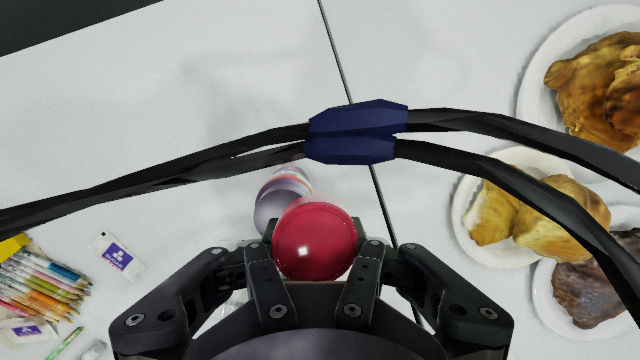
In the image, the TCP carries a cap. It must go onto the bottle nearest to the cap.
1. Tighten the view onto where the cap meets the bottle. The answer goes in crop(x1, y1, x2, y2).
crop(170, 120, 390, 340)
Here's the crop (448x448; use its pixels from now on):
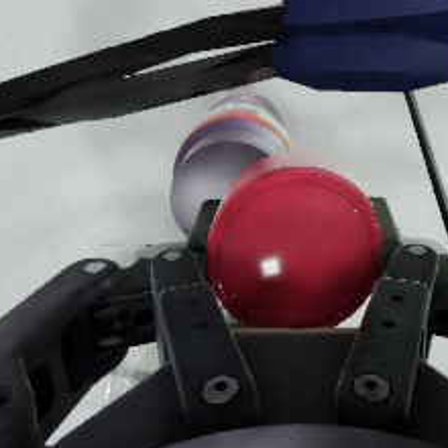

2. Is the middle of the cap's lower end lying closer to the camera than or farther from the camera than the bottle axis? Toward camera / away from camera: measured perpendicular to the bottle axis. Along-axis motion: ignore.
farther

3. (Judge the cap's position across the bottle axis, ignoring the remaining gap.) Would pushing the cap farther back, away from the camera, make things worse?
Yes

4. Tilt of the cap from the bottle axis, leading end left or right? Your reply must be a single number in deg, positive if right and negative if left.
2

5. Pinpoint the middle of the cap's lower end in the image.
(294, 226)

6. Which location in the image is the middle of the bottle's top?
(229, 198)

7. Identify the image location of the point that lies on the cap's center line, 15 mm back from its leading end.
(294, 242)

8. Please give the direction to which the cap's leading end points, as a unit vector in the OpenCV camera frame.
[-0.03, -0.13, 0.99]

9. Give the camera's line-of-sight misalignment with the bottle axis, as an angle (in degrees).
20

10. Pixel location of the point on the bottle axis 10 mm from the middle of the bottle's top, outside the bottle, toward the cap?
(227, 208)

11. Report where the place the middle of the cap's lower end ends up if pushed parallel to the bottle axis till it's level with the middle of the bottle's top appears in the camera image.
(292, 211)

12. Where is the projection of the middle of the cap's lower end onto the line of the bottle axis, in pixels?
(226, 213)

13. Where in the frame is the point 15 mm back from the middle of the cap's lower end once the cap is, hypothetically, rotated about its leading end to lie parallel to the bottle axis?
(296, 246)

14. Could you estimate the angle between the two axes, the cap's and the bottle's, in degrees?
5
